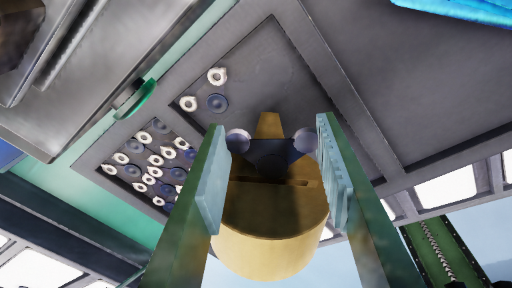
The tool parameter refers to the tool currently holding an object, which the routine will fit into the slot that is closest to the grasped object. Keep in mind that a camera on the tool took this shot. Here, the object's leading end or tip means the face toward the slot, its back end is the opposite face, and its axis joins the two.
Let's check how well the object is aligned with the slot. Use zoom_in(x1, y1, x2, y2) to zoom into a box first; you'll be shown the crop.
zoom_in(200, 80, 340, 220)
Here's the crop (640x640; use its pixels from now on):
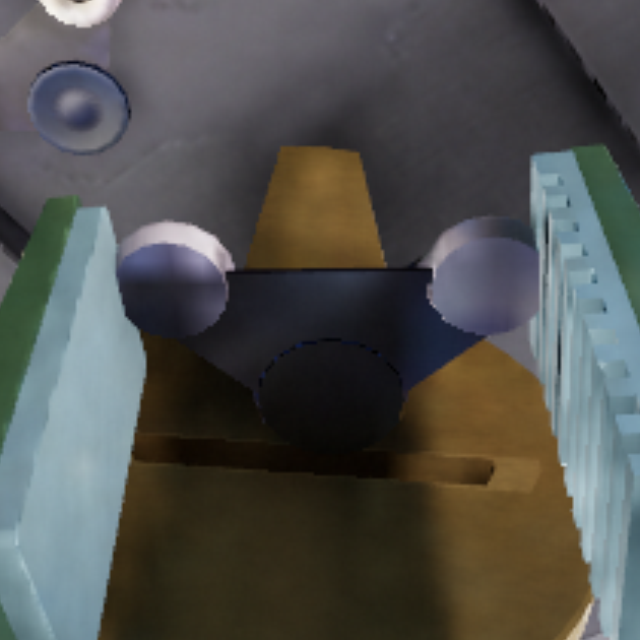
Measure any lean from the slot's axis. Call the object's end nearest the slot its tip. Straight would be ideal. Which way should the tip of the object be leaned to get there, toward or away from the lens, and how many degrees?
Away from the lens, 4°
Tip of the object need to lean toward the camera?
No
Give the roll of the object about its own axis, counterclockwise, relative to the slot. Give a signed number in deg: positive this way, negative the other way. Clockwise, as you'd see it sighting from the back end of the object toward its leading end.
0
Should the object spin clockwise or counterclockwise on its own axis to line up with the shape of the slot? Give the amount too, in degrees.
0°
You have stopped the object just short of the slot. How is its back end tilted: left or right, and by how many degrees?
Left, 5°
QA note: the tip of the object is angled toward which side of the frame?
Right
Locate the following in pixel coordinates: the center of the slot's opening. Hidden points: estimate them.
(310, 459)
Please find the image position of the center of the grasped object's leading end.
(331, 453)
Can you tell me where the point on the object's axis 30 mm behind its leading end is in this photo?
(328, 232)
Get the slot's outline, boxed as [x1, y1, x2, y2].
[123, 433, 497, 486]
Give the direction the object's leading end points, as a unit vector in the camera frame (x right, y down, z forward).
[0.05, 0.85, 0.53]
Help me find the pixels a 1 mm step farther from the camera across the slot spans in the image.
6.0
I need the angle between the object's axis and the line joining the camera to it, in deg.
49°
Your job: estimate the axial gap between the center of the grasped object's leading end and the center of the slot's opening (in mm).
1.3 mm
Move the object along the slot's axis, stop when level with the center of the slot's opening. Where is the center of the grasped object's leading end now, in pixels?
(330, 460)
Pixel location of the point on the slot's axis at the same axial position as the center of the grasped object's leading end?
(311, 452)
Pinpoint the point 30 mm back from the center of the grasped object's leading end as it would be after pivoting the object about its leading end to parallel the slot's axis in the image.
(354, 245)
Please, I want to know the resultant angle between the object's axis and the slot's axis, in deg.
7°
